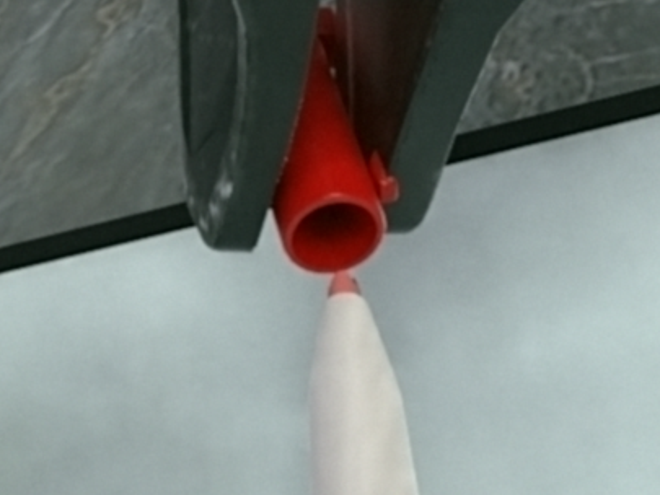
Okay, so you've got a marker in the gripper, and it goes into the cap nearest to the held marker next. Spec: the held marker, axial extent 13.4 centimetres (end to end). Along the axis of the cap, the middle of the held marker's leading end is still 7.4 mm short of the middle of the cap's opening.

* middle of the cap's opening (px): (334, 236)
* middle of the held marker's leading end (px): (342, 274)
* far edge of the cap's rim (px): (344, 266)
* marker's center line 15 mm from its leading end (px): (355, 400)
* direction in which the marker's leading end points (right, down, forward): [-0.02, -0.64, 0.77]
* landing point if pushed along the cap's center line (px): (325, 223)
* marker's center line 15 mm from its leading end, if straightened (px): (380, 392)
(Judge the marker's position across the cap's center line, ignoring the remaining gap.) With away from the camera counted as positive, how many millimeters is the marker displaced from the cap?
-2.0 mm
